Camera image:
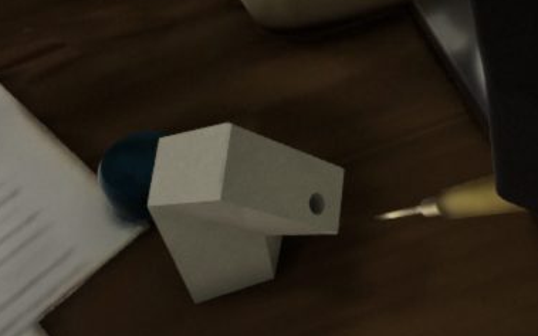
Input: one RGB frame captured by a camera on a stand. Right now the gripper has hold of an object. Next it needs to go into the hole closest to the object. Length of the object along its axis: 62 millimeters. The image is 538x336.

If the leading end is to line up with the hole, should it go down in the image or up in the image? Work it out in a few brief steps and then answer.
Leading end at (373, 218), hole at (316, 203)
Gap along the axis ≈ 13.2 mm
Pushed straight in, it lands at (331, 220)
Its miss has a component of 17.2 px down in the image
Scale that way ≈ 3.98 px/mm
Offset = 17.2 / 3.98 = 4.3 mm
So: up

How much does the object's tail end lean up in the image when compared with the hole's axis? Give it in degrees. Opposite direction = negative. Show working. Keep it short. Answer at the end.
Leading end at (373, 218)
30 mm back along its center line: (477, 197)
If it were straight, that would be at (492, 214)
The difference has a component of 17.2 px up in the image
At about 4.98 px/mm, that's 17.2 / 4.98 = 3.5 mm
Its tail end leans asin(3.5 / 30) = 7° that way, so its leading end points down in the image
So: 7

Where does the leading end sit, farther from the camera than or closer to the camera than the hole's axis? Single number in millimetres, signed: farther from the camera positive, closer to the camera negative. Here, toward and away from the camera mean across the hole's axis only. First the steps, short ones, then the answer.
Leading end at (373, 218), hole at (316, 203)
Gap along the axis ≈ 13.2 mm
Pushed straight in, it lands at (331, 220)
Its miss has a component of 14.1 px farther from the camera
Scale that way ≈ 2.64 px/mm
Offset = 14.1 / 2.64 = 5.3 mm
So: 5.3

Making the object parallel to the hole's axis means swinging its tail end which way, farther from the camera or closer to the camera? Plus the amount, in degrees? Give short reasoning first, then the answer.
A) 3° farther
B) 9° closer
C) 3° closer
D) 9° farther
If it were straight, the object would be seen about 53° from end-on
It's seen about 44° from end-on
Its tail end leans 53 - 44 = 9° closer to the camera, so its leading end points farther from the camera
So: D

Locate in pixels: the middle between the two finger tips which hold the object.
(533, 179)

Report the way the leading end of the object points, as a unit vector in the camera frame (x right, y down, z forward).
[-0.57, 0.20, 0.79]

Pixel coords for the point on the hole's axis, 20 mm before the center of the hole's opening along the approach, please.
(382, 199)

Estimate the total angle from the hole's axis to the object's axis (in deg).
11°
